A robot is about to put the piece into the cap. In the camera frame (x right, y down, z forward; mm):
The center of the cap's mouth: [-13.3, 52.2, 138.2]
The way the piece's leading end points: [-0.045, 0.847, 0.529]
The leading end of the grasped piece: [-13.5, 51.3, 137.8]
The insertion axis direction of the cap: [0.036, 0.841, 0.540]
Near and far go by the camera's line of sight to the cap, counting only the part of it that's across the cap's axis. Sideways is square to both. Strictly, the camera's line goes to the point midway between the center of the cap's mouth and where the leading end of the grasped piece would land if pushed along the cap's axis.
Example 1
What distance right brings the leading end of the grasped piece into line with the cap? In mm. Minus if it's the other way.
0

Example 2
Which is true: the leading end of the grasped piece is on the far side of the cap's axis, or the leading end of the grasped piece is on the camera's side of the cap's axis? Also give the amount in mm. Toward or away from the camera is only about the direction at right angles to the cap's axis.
0 mm

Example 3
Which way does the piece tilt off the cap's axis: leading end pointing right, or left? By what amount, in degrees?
left, 4.7°
